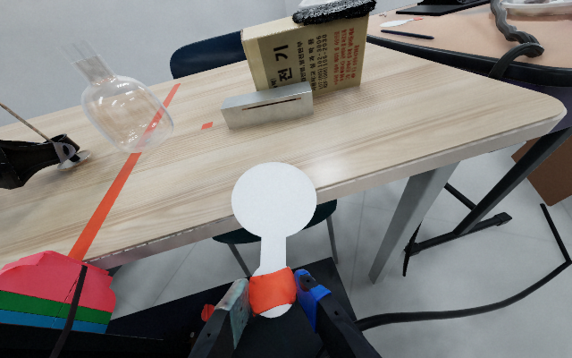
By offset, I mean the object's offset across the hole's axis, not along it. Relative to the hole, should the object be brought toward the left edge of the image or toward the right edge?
It should be brought toward the left edge.
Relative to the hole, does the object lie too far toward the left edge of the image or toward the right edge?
It lies too far toward the right edge.
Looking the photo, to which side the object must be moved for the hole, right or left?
Left
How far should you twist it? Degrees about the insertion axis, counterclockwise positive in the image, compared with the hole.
+13
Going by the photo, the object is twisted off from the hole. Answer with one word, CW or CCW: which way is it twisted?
CW
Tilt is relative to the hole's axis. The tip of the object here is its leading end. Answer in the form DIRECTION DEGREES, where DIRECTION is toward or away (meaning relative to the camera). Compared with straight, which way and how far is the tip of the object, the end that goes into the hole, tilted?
toward 12
